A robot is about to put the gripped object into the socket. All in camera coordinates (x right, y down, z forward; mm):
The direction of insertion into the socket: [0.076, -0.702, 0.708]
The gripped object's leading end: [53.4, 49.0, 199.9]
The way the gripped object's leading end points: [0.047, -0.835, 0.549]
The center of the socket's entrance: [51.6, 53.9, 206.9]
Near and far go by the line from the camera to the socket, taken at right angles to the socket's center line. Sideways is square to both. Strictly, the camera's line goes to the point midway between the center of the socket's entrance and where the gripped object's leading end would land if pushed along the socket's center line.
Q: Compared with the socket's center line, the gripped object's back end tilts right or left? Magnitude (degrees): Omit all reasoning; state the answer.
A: 1 degree left

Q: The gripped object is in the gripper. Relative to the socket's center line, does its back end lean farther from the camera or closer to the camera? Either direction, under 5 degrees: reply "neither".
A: Farther

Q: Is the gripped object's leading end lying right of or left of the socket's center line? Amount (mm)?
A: 3.9 mm right

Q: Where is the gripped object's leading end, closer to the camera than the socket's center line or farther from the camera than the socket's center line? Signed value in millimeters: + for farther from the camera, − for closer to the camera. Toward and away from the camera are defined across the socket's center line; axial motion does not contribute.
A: -7.7
